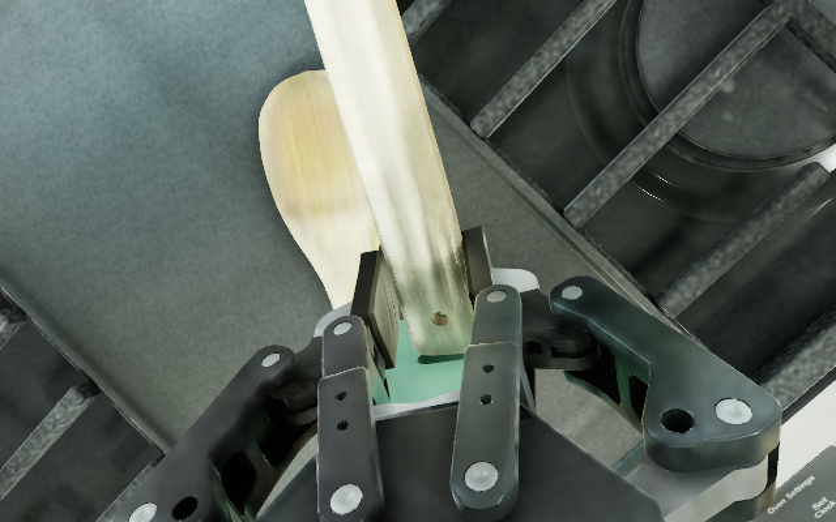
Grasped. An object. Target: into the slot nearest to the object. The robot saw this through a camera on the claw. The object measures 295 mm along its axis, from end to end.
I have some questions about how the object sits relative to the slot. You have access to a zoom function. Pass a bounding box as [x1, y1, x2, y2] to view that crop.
[290, 80, 590, 380]
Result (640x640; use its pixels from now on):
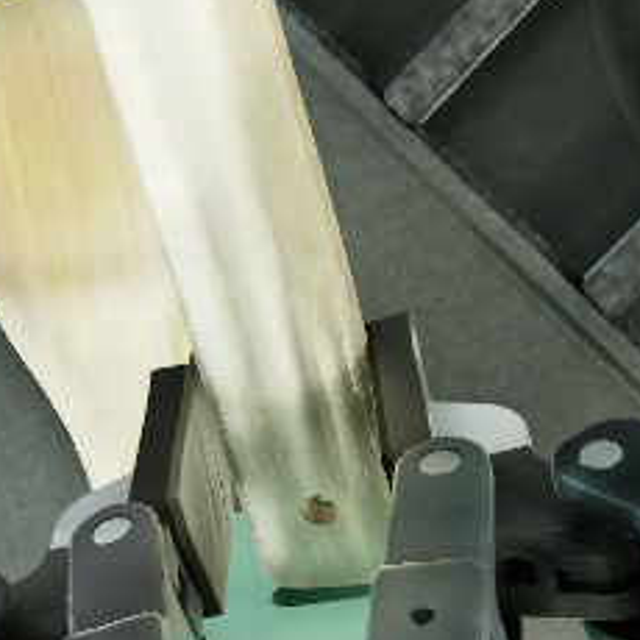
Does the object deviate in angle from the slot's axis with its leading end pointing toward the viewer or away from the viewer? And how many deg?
away, 14°
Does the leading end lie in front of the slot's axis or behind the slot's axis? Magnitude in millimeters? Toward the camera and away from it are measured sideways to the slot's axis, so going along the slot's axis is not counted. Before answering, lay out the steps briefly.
Leading end at (341, 574), slot at (347, 586)
Gap along the axis ≈ 1.8 mm
Pushed straight in, it lands at (344, 582)
Its miss has a component of 5.0 px away from the viewer
Scale that way ≈ 3.21 px/mm
Offset = 5.0 / 3.21 = 1.6 mm
So: behind, 1.6 mm
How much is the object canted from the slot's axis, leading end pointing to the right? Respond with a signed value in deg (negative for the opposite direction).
-1
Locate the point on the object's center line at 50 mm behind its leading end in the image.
(272, 350)
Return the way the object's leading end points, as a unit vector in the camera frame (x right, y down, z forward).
[0.24, 0.76, 0.61]
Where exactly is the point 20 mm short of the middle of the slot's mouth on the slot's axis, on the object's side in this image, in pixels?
(314, 489)
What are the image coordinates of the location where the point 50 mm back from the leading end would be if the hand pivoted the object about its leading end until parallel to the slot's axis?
(256, 316)
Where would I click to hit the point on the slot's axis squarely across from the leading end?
(344, 578)
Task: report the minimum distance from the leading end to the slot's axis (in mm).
1.6 mm
